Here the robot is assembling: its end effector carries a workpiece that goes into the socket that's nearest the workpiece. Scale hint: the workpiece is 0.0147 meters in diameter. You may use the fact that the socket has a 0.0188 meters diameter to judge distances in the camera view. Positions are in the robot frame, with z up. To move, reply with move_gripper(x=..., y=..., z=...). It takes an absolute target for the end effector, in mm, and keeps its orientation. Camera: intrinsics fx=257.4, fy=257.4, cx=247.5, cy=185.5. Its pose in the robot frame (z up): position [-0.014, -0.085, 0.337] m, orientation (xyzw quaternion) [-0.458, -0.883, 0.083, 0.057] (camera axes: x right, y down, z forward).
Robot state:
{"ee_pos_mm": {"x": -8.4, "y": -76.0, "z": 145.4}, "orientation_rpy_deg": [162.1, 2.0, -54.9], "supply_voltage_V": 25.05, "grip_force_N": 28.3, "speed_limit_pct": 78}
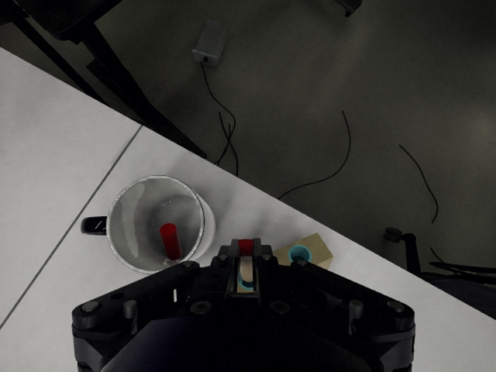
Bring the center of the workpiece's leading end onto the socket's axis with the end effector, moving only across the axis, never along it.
move_gripper(x=-7.5, y=-74.7, z=146.2)
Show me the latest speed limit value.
78%
